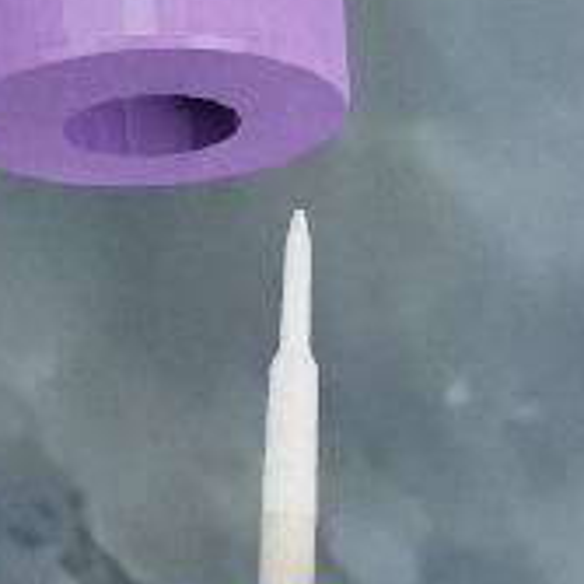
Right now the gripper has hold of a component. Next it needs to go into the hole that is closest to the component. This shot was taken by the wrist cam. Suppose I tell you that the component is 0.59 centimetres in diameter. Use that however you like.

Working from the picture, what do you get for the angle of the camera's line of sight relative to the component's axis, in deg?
77°

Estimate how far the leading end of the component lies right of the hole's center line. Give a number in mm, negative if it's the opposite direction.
+9

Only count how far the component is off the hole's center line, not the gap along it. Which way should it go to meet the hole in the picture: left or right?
Left

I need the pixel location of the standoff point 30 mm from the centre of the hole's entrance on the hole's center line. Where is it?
[194, 578]

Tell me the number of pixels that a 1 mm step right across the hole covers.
15.0

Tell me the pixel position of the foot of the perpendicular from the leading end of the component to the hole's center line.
[161, 223]

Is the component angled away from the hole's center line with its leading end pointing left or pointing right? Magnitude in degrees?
right, 7°

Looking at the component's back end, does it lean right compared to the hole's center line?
no

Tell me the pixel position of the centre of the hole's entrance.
[152, 127]

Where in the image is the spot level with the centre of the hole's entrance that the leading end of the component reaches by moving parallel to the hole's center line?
[292, 116]

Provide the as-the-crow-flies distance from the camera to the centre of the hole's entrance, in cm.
8.8 cm

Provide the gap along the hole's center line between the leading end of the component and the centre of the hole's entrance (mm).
6 mm

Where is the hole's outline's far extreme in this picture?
[159, 156]

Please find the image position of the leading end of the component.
[299, 211]

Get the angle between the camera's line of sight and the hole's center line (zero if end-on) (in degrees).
72°

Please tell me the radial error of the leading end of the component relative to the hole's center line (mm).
9 mm
